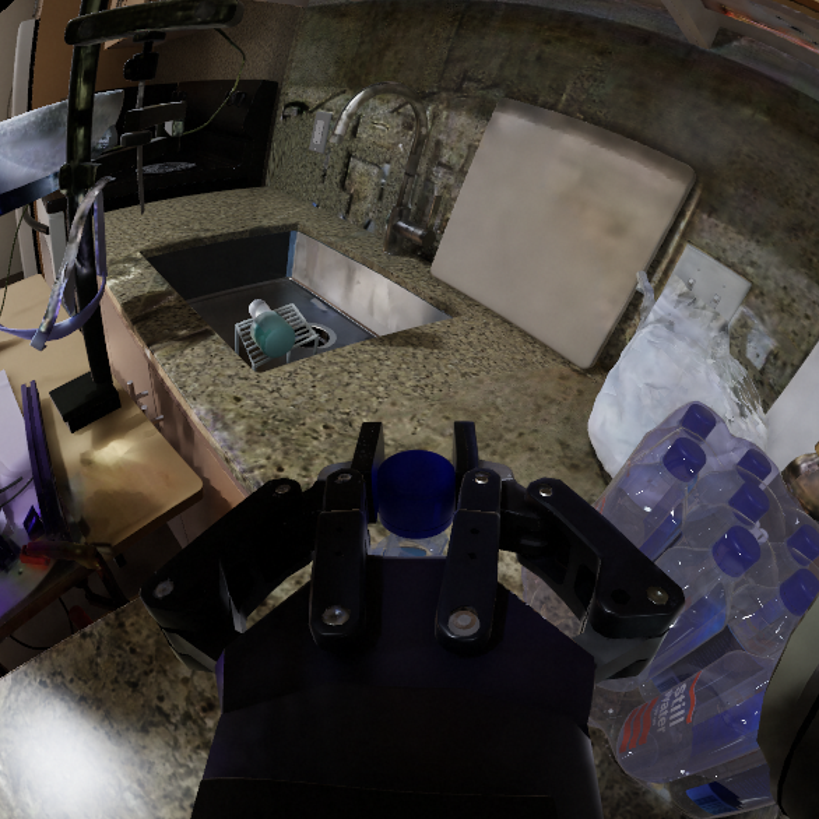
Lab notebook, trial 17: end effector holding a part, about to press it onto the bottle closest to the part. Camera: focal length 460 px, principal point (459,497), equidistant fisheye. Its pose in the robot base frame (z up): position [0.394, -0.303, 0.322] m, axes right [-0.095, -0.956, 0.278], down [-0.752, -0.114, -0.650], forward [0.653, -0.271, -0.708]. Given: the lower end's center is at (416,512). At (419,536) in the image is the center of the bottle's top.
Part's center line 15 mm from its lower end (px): (416,481)
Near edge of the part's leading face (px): (406,538)
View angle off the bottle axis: 39 degrees
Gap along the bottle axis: 12 mm
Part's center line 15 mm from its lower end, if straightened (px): (425,485)
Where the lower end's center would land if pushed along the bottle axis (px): (410,531)

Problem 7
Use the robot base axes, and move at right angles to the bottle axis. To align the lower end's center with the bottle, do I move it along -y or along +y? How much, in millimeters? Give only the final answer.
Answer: 4 mm -y

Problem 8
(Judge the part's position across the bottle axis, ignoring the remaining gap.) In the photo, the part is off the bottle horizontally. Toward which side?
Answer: The left side

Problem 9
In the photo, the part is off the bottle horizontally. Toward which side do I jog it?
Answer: The right side

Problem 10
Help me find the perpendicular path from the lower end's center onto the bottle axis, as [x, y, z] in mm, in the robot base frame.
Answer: [-2.0, -3.8, 0.0]

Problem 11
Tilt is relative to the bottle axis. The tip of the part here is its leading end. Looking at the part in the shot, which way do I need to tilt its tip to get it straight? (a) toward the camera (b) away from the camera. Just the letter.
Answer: b

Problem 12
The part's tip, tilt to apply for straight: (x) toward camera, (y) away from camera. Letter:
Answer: y

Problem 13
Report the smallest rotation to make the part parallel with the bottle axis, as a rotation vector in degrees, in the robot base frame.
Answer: [12, -8, 0]

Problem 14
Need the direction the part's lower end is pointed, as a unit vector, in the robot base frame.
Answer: [-0.14, -0.21, -0.97]

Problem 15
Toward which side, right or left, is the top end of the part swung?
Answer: left

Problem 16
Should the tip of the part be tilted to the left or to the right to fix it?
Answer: The tip should be tilted to the left.
